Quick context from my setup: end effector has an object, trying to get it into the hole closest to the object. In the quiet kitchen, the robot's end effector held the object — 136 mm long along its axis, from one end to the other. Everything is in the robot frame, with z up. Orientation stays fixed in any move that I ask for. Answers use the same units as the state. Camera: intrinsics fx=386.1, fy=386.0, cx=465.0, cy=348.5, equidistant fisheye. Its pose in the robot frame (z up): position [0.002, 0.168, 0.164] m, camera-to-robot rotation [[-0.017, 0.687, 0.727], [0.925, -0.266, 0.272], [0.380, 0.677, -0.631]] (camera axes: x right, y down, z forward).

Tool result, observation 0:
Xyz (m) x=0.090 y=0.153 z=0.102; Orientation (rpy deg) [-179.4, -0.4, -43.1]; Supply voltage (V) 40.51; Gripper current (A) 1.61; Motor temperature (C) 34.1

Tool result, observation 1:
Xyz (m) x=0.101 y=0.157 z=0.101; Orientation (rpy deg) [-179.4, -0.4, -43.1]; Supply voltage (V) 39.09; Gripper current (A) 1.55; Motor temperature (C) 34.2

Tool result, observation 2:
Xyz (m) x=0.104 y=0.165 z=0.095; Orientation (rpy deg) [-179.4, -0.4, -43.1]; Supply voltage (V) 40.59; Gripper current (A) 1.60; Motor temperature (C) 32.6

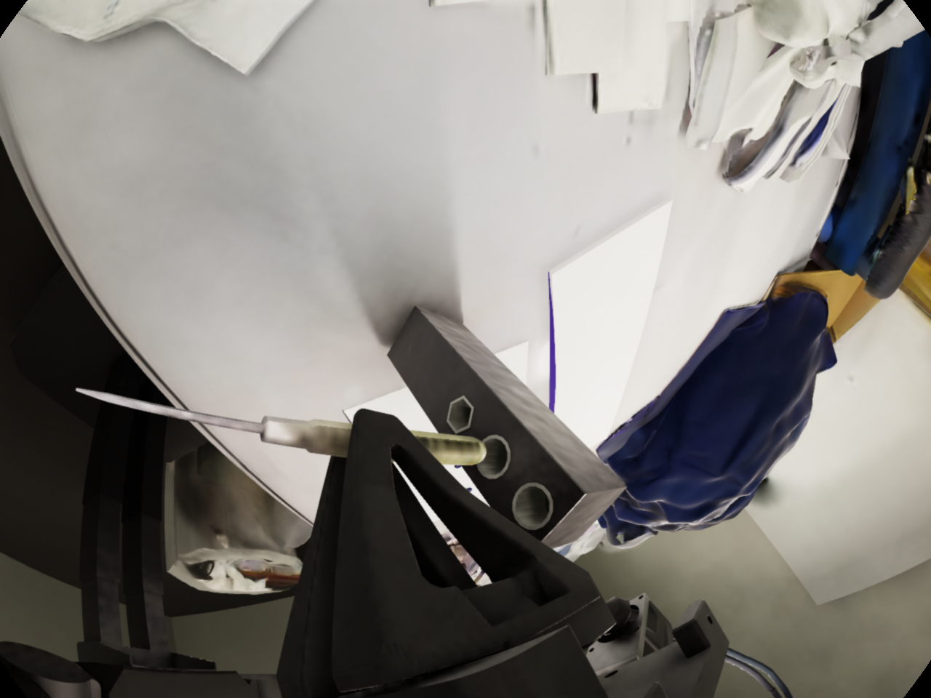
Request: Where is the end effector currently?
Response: x=0.104 y=0.165 z=0.095

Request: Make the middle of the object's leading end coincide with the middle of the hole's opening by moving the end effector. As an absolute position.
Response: x=0.107 y=0.170 z=0.098
